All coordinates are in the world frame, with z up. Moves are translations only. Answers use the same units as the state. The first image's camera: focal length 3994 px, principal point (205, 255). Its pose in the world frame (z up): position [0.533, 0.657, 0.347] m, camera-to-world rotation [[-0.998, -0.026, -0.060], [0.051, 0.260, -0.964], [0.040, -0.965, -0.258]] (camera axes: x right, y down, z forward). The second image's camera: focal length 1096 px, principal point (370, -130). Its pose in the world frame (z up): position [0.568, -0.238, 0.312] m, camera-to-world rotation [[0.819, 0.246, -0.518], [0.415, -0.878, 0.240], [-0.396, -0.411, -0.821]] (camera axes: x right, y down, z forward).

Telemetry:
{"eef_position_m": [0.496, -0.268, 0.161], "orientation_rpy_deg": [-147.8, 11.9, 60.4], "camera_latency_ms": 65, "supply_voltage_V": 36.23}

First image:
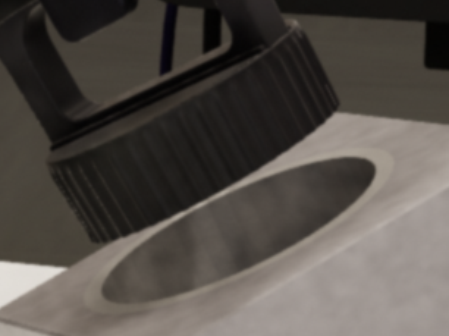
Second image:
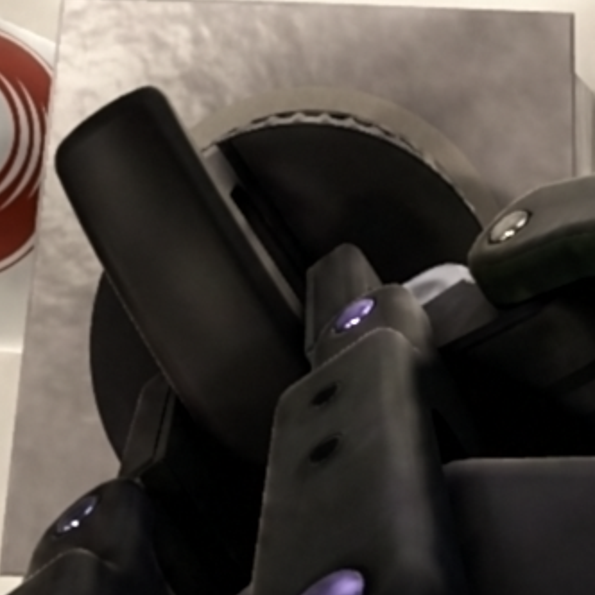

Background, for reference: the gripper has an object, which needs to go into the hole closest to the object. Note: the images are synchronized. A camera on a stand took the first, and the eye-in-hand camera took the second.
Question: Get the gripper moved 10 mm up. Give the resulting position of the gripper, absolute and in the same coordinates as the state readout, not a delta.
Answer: [0.496, -0.268, 0.171]
